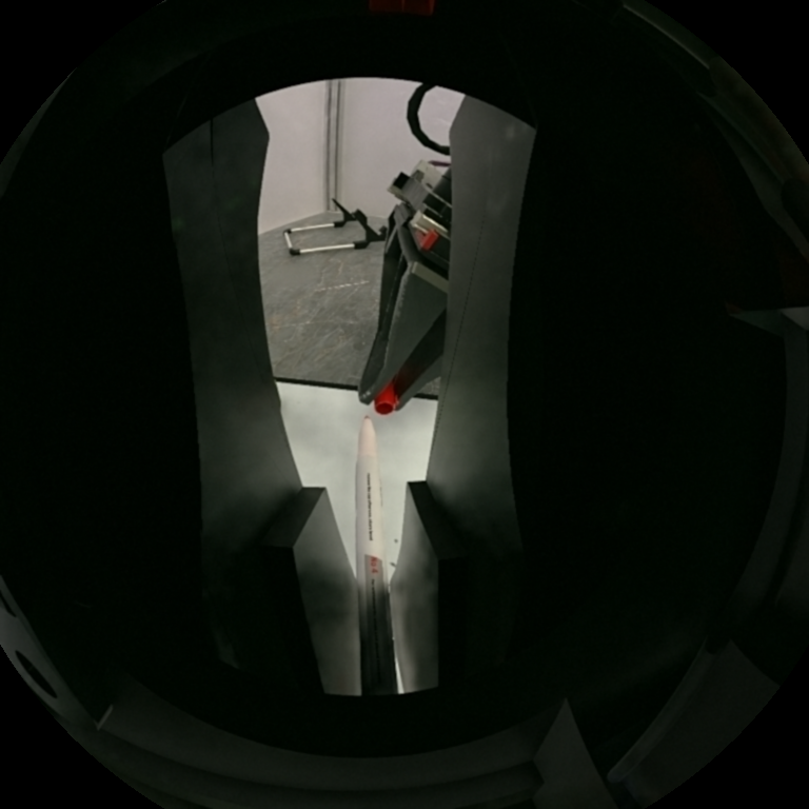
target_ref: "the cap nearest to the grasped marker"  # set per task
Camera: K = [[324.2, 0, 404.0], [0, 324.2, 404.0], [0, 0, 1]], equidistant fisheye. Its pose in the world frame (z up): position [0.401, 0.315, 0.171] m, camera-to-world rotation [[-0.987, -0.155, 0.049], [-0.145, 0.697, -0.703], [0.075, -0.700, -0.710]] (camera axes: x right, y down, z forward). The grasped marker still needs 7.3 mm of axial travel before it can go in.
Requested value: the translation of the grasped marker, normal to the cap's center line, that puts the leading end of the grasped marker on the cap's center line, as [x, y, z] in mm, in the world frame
[-8.9, -2.2, -2.4]

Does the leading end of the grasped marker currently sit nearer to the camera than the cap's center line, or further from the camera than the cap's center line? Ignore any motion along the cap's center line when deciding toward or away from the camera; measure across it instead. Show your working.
Leading end at (366, 416), cap at (384, 408)
Gap along the axis ≈ 7.3 mm
Pushed straight in, it lands at (366, 405)
Its miss has a component of 3.7 px nearer to the camera
Scale that way ≈ 1.33 px/mm
Offset = 3.7 / 1.33 = 2.8 mm
Final answer: Nearer

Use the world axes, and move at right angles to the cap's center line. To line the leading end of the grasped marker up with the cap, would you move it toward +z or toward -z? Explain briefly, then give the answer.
Move to the right ≈ 9.1 mm, along [-0.97, -0.24, 0.04]
Move further from the camera ≈ 2.8 mm, along [-0.04, -0.02, -1.00]
z: 9.1 × 0.04 + 2.8 × -1.0 = -2.4 mm
Final answer: -z

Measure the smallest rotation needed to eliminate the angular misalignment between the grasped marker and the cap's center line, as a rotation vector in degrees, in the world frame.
[-11, -3, 0]

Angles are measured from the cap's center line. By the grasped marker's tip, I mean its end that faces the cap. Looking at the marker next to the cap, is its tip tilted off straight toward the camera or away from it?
Its tip is tilted off away from the camera.

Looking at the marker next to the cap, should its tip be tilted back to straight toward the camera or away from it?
Its tip should be tilted back toward the camera.

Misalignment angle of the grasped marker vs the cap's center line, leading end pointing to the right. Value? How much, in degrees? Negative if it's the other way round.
0

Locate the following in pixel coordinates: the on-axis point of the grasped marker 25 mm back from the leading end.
(367, 451)

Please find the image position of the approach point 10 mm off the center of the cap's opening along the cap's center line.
(385, 423)

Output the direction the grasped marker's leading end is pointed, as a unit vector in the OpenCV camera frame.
[-0.10, -0.58, 0.81]

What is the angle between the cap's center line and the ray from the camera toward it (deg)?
47

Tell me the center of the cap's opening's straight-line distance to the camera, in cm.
16.8 cm

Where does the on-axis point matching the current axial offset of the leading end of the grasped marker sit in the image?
(385, 419)

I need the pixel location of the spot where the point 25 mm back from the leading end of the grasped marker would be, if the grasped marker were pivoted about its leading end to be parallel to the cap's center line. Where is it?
(367, 458)
